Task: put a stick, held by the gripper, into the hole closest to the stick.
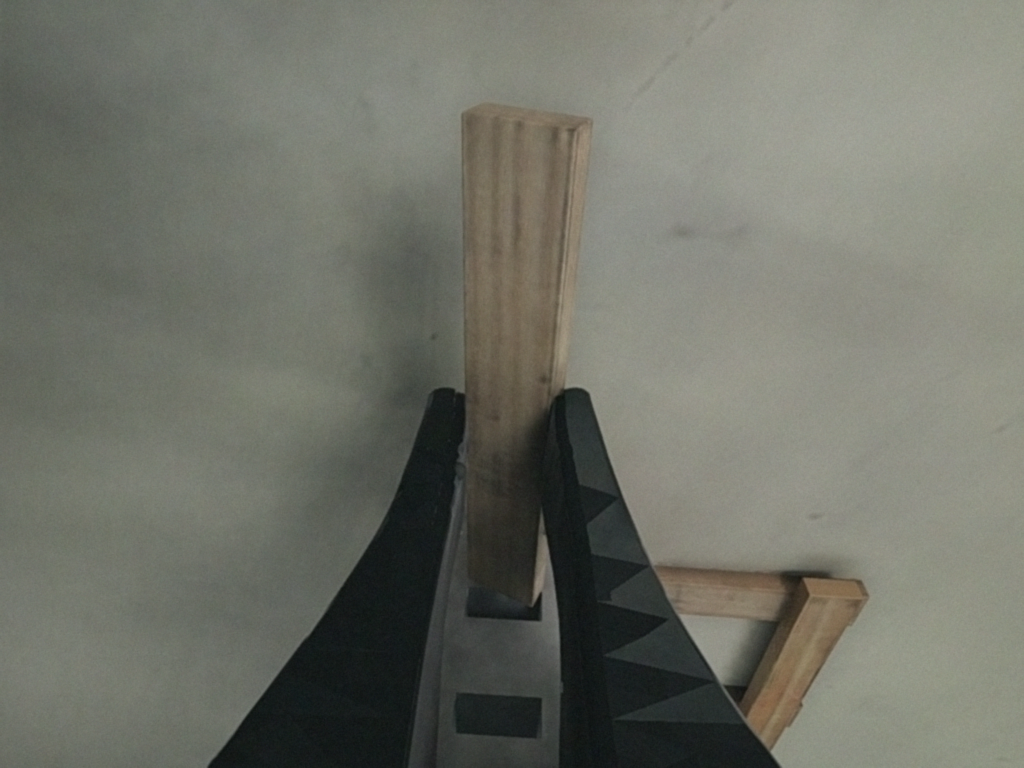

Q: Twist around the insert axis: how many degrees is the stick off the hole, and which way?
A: 23°, clockwise
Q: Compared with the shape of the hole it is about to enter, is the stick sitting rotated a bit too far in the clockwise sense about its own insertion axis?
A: Yes
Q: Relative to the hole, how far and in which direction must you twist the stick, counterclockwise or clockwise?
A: Twist it 23° counterclockwise.
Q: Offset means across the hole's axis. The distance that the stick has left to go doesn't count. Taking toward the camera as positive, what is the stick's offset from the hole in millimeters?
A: -1.6 mm
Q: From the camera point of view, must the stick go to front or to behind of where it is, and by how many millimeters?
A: To front, 1.6 mm
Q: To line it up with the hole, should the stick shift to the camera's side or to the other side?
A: the camera's side
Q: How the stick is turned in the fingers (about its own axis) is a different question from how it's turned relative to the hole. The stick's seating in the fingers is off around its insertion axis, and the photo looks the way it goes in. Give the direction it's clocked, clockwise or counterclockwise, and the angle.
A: clockwise, 25°
